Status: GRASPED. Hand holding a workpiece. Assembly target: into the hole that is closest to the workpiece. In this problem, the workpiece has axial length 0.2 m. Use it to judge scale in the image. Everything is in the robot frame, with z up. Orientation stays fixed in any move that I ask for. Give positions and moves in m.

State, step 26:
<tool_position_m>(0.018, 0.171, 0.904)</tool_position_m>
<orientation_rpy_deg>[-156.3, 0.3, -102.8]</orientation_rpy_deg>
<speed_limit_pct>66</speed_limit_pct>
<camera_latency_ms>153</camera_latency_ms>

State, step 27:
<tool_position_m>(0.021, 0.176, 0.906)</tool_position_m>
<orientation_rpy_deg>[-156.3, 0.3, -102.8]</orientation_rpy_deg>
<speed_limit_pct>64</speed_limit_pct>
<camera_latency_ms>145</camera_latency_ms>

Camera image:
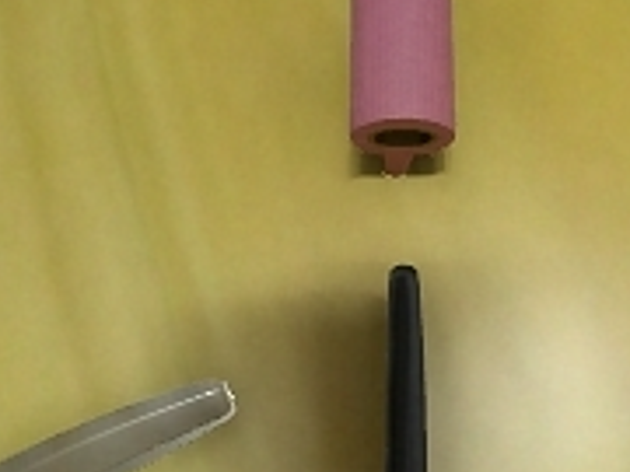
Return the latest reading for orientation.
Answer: [-156.3, 0.3, -102.8]
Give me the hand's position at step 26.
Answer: (0.018, 0.171, 0.904)
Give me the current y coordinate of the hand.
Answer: 0.176
